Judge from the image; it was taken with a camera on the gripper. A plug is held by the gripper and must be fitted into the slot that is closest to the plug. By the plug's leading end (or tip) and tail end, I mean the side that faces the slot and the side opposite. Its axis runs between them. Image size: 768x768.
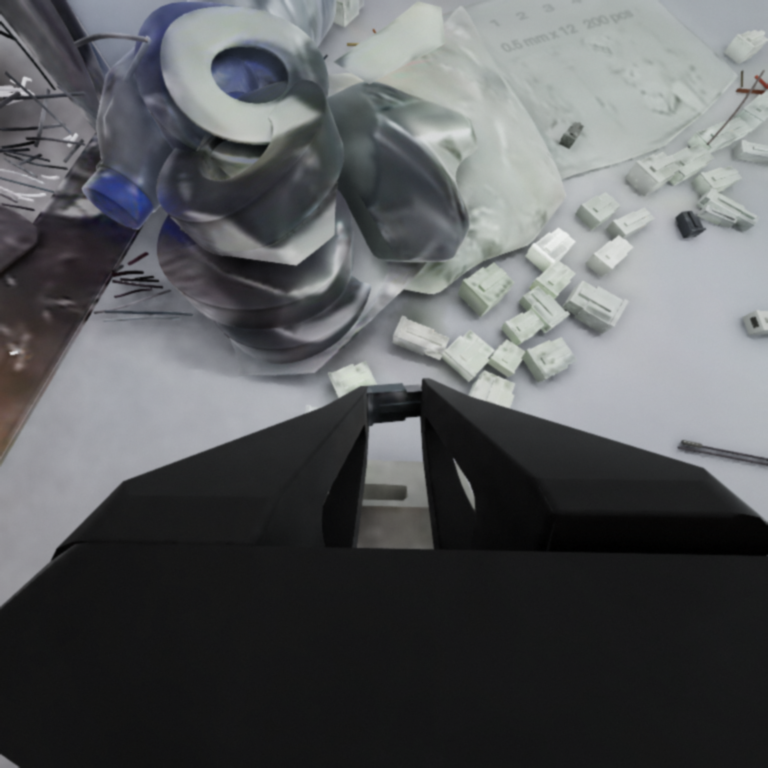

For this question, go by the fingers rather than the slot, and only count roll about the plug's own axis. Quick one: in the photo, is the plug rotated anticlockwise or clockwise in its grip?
It's rotated anticlockwise in its grip.
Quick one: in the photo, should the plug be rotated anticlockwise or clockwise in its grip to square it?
It should be rotated clockwise in its grip.
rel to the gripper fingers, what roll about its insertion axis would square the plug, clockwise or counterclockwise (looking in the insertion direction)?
clockwise
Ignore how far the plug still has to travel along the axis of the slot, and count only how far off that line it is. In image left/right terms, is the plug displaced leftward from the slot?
No
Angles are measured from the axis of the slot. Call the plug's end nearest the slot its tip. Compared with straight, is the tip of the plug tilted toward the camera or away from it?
The tip is tilted 11° away from the camera.
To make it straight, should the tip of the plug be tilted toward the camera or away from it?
The tip should be tilted 11° toward the camera.
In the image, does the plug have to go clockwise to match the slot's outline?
Yes.
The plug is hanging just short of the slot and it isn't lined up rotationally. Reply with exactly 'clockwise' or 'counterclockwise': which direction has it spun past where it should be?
counterclockwise
